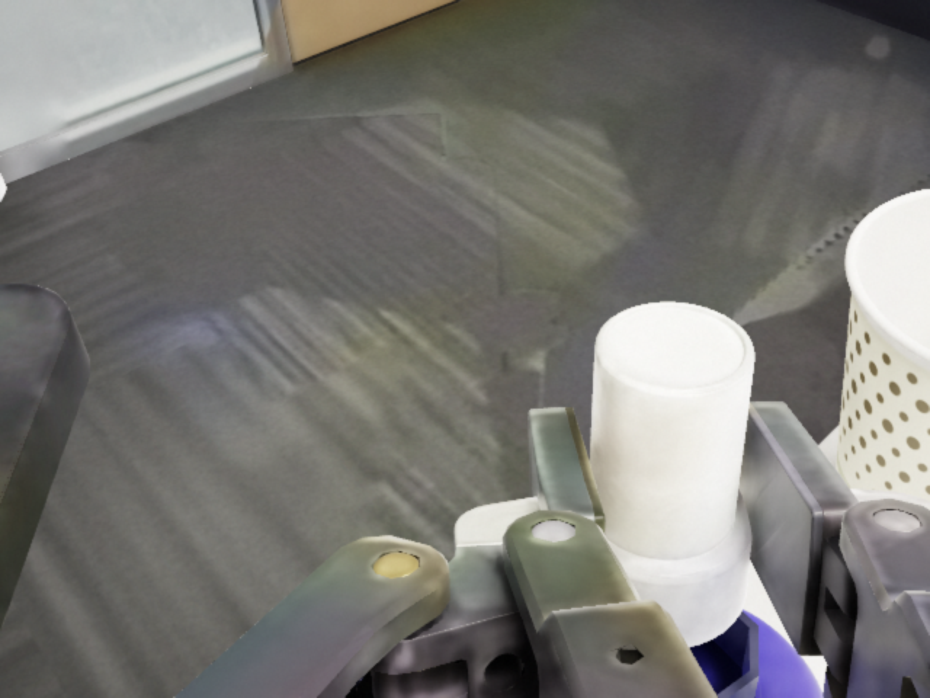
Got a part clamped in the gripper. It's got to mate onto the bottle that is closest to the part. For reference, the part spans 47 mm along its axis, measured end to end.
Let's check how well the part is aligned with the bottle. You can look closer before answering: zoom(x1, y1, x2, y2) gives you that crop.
zoom(410, 178, 930, 698)
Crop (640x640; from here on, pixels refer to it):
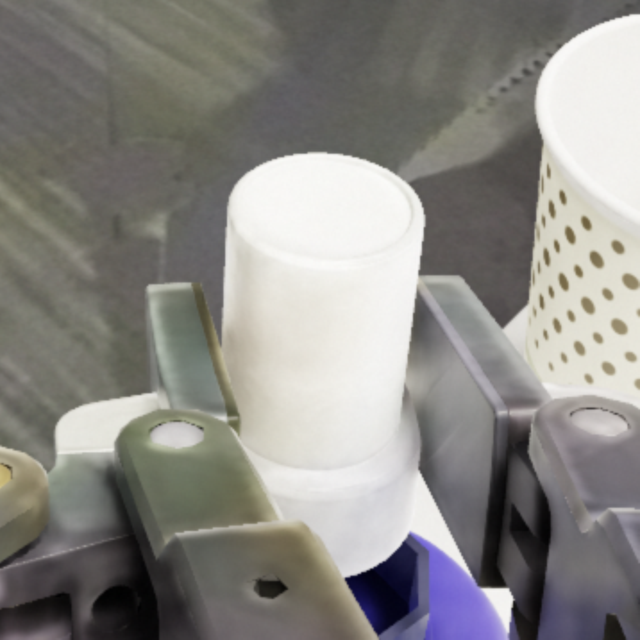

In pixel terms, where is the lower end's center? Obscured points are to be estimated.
(301, 493)

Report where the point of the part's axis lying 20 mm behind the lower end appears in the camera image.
(310, 382)

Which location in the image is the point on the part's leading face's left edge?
(191, 478)

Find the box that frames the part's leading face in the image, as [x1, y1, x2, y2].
[190, 415, 414, 582]

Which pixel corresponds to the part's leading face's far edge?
(309, 415)

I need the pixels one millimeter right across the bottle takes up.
8.0

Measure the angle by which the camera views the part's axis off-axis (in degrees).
42

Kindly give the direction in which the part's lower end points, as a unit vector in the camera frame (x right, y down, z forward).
[0.04, 0.80, 0.59]

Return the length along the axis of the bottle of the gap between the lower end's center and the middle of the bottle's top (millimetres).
4.3

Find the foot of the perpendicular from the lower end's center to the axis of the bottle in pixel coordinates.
(344, 551)

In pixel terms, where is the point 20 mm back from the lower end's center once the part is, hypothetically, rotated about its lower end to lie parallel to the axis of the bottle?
(308, 392)

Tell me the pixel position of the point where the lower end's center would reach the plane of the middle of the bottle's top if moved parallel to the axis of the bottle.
(299, 513)

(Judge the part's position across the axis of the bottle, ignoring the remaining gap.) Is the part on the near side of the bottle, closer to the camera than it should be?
No

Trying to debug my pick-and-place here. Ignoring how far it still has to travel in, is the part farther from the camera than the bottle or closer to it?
Farther

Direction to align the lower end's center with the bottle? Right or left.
right

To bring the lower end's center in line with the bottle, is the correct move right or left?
right

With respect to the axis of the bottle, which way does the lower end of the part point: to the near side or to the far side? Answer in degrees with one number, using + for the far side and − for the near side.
-5

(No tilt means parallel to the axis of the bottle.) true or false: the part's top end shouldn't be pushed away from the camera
true

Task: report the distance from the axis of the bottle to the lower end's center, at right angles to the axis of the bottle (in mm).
10.0
